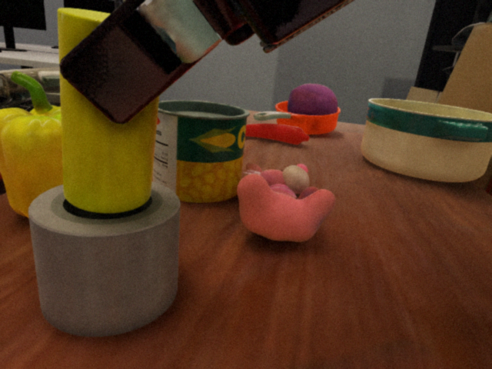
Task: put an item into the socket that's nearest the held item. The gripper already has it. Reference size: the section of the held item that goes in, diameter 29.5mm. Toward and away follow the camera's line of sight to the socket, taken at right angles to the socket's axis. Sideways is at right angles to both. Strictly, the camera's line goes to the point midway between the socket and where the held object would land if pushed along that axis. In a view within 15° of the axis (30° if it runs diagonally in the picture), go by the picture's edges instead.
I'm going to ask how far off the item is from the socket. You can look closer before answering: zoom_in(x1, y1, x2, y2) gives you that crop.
zoom_in(10, 50, 200, 240)
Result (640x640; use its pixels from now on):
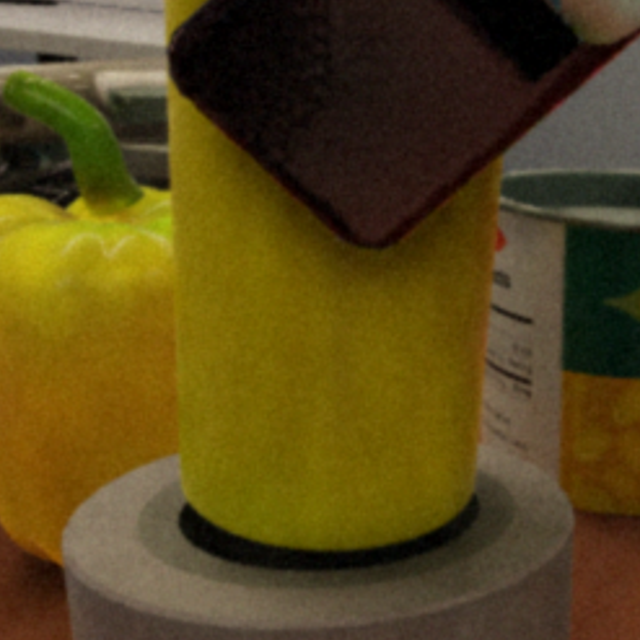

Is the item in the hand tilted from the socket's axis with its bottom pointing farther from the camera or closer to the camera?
Farther

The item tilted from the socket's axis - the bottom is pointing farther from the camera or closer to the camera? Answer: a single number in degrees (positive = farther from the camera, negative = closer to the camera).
8

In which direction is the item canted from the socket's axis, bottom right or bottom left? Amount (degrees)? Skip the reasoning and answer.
3° left

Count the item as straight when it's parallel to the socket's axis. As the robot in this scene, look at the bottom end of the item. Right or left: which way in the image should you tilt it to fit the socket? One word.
right

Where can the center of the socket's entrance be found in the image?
(335, 508)

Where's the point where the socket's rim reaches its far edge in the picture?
(333, 457)

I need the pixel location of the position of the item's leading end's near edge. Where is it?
(335, 553)

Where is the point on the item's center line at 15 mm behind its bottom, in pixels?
(336, 351)

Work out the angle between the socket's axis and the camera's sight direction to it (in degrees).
67

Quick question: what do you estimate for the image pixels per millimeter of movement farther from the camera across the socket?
3.7

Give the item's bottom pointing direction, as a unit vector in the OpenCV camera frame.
[-0.19, 0.88, 0.44]

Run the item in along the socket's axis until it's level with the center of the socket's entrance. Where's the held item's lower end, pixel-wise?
(334, 508)

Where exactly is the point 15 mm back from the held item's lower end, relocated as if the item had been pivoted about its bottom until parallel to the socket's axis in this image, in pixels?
(327, 344)

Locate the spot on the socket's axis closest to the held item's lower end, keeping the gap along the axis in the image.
(333, 477)
